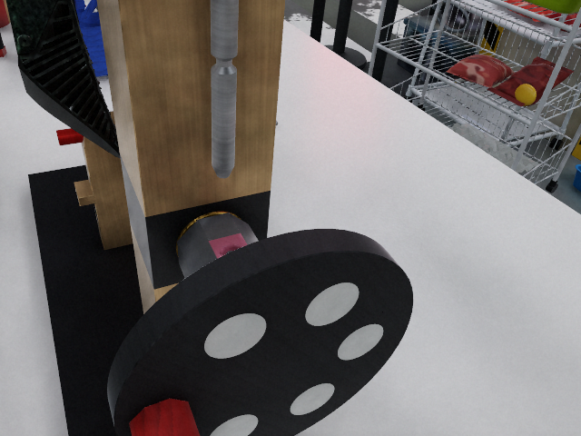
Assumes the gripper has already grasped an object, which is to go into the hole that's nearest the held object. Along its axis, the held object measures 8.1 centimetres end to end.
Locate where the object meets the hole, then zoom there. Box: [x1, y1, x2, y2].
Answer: [70, 50, 350, 330]
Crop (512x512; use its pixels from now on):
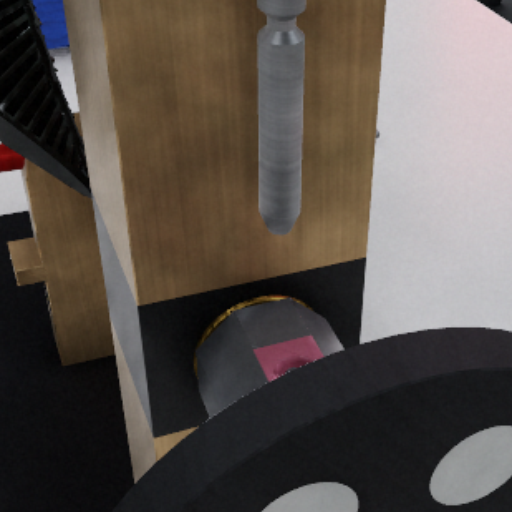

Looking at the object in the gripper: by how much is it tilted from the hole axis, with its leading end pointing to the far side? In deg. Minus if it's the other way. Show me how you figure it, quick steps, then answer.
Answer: If it were straight, the object would be seen about 55° from end-on
It's seen about 54° from end-on
Its tail end leans 55 - 54 = 1° to the near side, so its leading end points to the far side
Final answer: 1

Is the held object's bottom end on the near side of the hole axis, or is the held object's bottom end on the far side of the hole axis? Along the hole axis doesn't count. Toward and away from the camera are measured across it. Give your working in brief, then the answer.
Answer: Leading end at x=279, y=229, hole at x=298, y=372
Gap along the axis ≈ 31.1 mm
Pushed straight in, it lands at x=279, y=380
Its miss has a component of 8.0 px to the near side
Scale that way ≈ 4.09 px/mm
Offset = 8.0 / 4.09 = 2.0 mm
Final answer: near side

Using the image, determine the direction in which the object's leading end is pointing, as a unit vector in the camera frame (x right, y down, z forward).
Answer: [-0.09, 0.76, 0.64]

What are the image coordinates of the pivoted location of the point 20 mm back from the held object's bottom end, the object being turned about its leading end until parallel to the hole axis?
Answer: x=280, y=108
